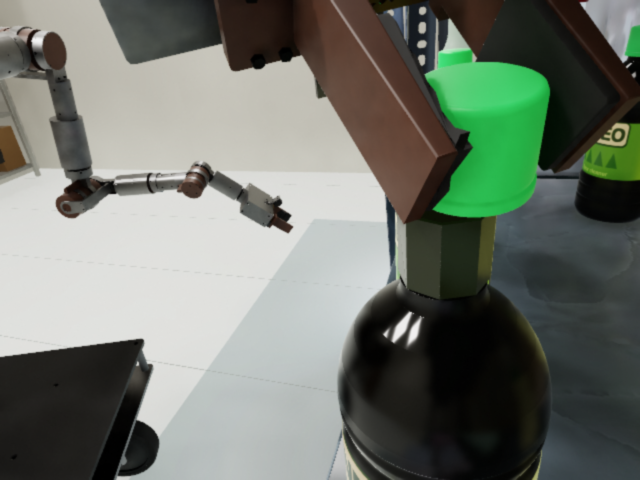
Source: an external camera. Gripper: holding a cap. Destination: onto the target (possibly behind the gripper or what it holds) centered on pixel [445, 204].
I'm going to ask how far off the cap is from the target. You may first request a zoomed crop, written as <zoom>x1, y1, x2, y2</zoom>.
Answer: <zoom>370, 40, 640, 310</zoom>
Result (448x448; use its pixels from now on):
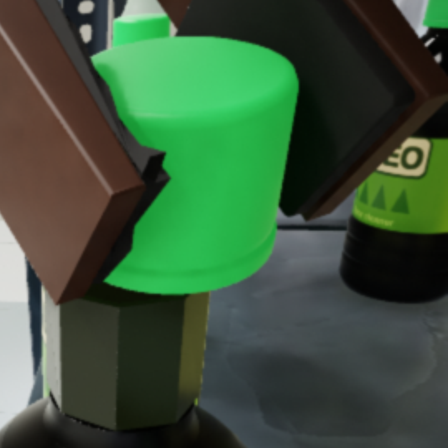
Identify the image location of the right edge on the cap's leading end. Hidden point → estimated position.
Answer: (273, 238)
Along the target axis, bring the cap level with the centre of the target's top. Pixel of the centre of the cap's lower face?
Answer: (161, 270)
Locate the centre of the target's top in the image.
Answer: (125, 272)
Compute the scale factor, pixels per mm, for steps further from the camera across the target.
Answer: 2.6
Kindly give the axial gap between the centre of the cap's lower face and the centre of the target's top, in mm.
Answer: 5.9 mm
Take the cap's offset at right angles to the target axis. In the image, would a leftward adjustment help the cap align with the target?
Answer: Yes
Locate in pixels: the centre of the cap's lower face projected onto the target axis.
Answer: (127, 236)
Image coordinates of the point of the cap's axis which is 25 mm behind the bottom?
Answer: (179, 71)
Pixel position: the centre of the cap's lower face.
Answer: (163, 235)
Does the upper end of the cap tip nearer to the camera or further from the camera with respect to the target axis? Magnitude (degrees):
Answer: nearer, 12°
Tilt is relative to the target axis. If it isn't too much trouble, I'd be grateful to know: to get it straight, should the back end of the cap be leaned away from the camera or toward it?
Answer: Away
